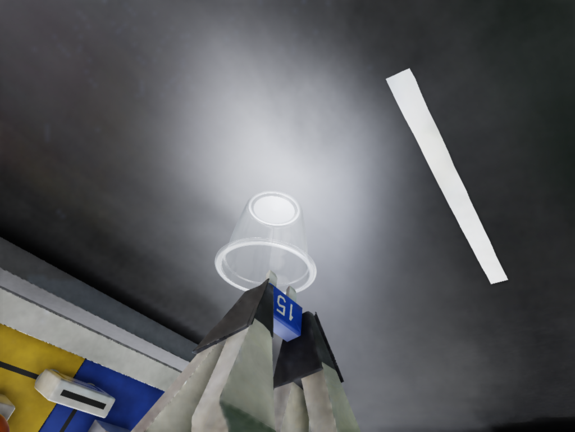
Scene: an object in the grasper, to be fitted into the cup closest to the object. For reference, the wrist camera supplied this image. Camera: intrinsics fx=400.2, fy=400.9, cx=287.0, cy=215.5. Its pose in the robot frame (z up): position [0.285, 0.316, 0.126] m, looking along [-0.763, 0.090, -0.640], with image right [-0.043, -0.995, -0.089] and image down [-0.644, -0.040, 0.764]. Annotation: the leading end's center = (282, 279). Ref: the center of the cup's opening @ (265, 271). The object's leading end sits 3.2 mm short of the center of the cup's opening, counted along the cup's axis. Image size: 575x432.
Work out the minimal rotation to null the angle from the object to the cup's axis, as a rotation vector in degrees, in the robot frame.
[-1, -12, 0]
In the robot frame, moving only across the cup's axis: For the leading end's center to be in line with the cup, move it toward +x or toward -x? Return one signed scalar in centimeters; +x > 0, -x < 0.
0.07
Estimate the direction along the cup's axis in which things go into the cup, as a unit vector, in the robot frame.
[0.00, 0.00, -1.00]
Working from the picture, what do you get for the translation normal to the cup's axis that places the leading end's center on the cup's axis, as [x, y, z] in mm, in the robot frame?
[0.7, 7.6, 0.0]
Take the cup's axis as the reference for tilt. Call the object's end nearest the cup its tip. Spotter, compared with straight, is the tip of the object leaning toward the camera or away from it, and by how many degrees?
Away from the camera, 12°
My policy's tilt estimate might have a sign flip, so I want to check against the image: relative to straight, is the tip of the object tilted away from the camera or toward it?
The tip is tilted away from the camera.
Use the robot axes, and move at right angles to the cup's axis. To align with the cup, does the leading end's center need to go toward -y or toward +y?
+y
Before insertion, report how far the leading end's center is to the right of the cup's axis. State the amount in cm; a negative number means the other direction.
0.77
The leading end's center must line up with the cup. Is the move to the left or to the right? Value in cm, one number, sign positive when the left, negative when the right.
0.77
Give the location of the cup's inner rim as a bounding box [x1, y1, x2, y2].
[222, 245, 308, 293]
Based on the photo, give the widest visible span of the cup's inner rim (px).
88
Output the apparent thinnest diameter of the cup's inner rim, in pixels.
46
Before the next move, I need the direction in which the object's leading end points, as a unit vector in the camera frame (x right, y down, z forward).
[0.08, -0.62, 0.78]
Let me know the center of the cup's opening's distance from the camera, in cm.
17.2 cm
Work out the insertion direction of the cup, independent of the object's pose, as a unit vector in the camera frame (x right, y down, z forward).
[0.09, -0.76, 0.64]
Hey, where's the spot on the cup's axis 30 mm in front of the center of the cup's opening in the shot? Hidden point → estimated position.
(255, 339)
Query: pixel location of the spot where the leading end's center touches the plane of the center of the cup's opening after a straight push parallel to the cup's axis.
(283, 273)
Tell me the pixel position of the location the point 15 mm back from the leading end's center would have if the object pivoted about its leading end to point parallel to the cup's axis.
(278, 312)
